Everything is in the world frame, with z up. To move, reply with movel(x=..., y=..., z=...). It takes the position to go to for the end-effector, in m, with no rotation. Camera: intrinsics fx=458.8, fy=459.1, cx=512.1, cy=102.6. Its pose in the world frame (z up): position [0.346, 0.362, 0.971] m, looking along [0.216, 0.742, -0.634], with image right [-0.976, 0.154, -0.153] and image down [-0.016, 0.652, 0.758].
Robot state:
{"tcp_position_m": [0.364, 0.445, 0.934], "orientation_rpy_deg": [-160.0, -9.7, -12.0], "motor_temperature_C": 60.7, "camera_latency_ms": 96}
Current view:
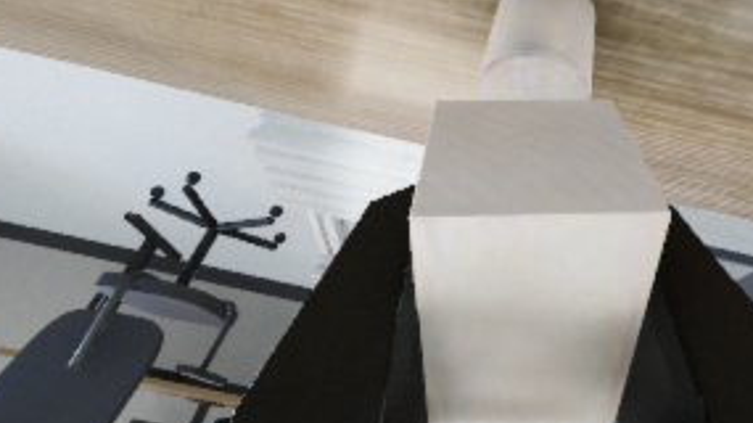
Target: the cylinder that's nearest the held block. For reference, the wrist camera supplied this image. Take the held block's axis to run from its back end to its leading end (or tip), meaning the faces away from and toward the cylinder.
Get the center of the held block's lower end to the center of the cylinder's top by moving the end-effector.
movel(x=0.365, y=0.446, z=0.896)
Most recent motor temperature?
60.7 C
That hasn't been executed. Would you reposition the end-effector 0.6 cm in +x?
movel(x=0.370, y=0.445, z=0.934)
